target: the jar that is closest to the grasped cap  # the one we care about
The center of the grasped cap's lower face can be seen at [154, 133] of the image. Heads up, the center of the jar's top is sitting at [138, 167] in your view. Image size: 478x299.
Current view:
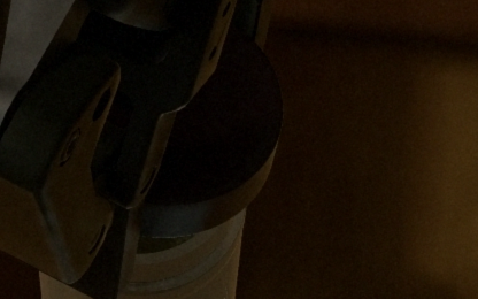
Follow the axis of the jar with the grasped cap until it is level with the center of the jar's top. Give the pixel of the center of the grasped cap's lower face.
[154, 168]

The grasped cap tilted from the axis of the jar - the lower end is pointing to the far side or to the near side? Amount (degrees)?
11 degrees to the near side

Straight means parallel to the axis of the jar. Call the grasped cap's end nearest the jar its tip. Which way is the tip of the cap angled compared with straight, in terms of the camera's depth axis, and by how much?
Toward the camera, 11°

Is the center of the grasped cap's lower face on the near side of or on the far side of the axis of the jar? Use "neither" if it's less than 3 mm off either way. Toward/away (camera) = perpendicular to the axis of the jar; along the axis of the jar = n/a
neither

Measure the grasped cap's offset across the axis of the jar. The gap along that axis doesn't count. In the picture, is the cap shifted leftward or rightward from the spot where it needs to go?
It's shifted rightward.

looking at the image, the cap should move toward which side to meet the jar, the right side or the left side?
the left side

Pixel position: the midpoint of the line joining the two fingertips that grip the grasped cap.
[135, 176]

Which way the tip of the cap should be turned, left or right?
It should be turned to the right.

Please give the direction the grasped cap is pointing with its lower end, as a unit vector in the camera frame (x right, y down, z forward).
[-0.14, 0.52, 0.84]
